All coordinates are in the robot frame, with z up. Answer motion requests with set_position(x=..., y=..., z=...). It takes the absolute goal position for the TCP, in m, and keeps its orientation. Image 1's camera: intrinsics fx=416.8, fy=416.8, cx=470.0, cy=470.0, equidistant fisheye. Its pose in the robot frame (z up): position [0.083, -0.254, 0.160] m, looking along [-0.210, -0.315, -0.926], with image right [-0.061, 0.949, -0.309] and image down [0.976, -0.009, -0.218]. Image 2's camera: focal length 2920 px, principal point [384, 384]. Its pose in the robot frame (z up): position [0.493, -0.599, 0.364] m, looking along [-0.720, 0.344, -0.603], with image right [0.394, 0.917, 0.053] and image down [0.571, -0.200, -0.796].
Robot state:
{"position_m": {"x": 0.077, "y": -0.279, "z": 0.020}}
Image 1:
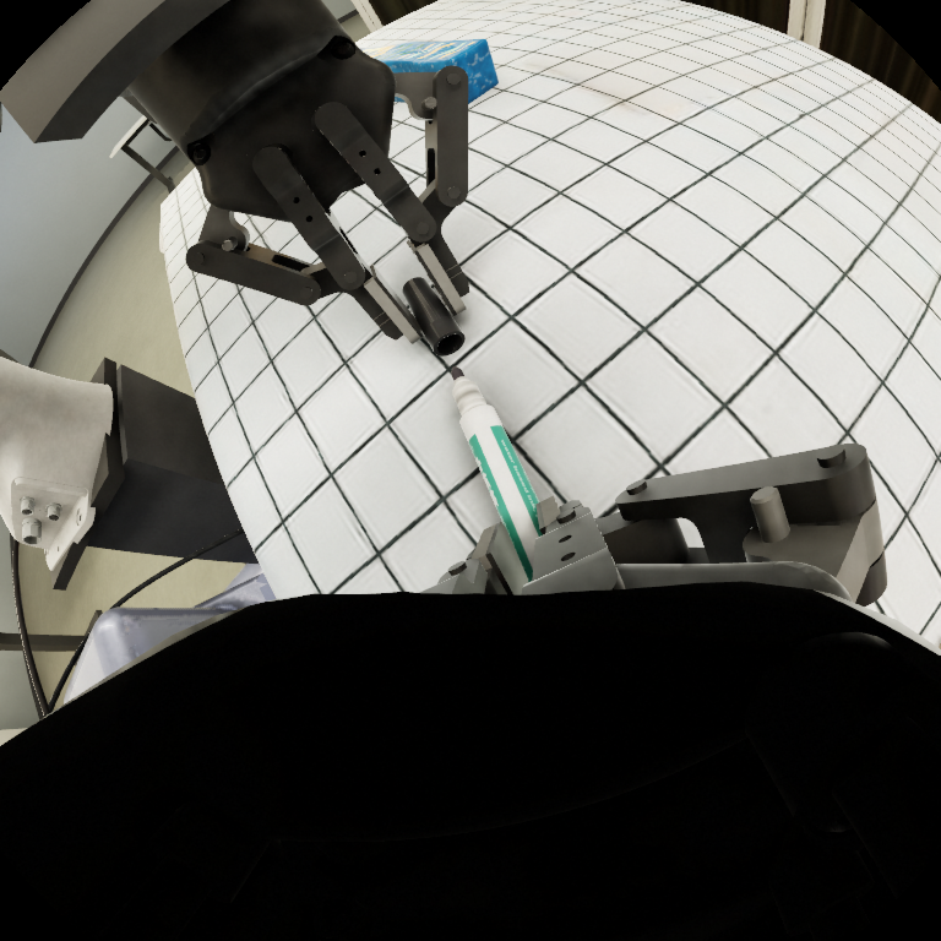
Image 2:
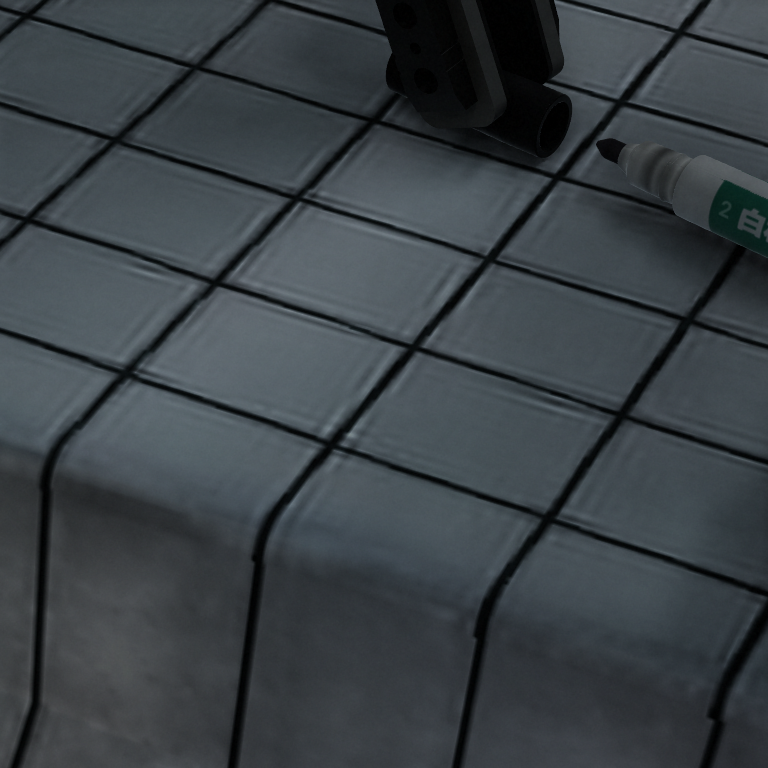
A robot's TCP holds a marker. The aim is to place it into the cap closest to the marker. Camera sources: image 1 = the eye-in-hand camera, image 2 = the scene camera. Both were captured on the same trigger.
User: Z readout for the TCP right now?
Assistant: 0.020 m

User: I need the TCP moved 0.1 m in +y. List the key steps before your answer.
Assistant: Now at {"x": 0.077, "y": -0.279, "z": 0.020}
Move by {"x": 0.000, "y": 0.100, "z": 0.000}
x: 0.077 + 0.000 = 0.077
y: -0.279 + 0.100 = -0.179
z: 0.020 + 0.000 = 0.020
=> set_position(x=0.077, y=-0.179, z=0.020)
